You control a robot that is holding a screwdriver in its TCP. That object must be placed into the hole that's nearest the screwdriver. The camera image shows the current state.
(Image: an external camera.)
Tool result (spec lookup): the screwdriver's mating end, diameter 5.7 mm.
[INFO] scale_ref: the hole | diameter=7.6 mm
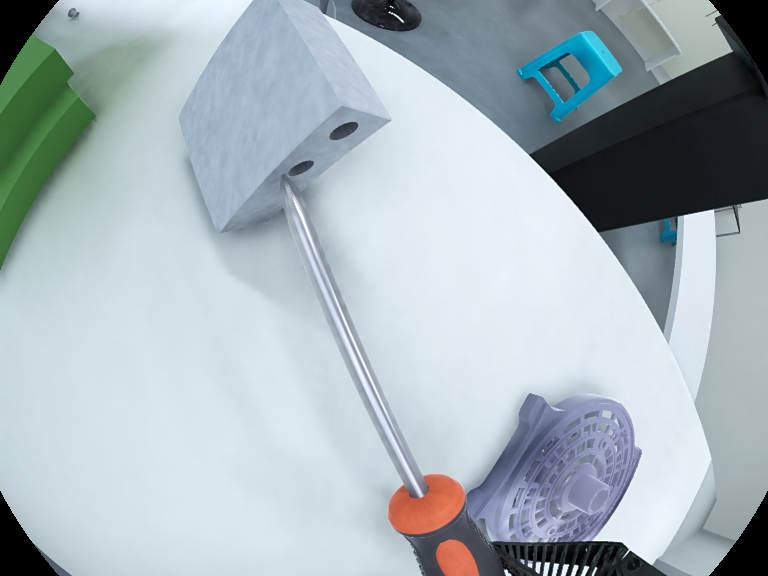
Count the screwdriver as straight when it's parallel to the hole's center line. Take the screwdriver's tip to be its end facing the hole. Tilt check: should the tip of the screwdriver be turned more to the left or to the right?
left

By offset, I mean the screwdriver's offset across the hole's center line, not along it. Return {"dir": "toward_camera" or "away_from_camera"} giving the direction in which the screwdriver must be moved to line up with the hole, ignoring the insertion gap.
{"dir": "away_from_camera"}

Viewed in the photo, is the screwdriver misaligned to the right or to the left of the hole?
Left

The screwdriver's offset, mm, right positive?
-4.9 mm

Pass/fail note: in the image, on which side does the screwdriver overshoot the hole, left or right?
Left

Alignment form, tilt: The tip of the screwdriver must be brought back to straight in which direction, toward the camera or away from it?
The tip must be brought back 5° toward the camera.
